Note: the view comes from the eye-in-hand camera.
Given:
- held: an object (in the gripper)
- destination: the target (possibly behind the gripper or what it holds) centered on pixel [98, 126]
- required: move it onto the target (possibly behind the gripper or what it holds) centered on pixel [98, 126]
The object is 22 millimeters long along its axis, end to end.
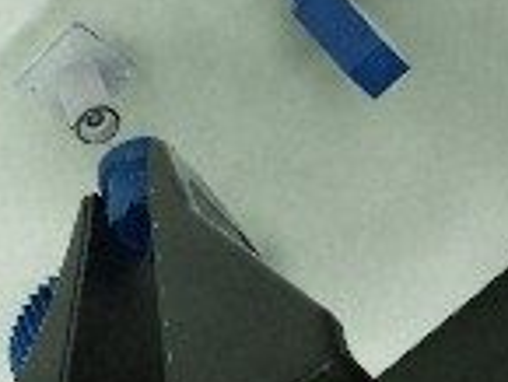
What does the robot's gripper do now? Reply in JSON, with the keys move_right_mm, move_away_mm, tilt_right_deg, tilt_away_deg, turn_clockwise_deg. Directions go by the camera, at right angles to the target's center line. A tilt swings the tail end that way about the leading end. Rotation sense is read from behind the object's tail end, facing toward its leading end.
{"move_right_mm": -3.3, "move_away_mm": -3.0, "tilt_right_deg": 7, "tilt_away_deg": 2, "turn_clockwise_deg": 0}
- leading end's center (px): (138, 168)
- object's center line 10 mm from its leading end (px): (148, 207)
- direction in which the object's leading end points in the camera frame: [-0.20, -0.65, 0.73]
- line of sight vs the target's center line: 40 degrees
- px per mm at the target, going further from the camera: 4.3
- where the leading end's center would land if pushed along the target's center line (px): (120, 130)
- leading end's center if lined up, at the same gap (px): (115, 165)
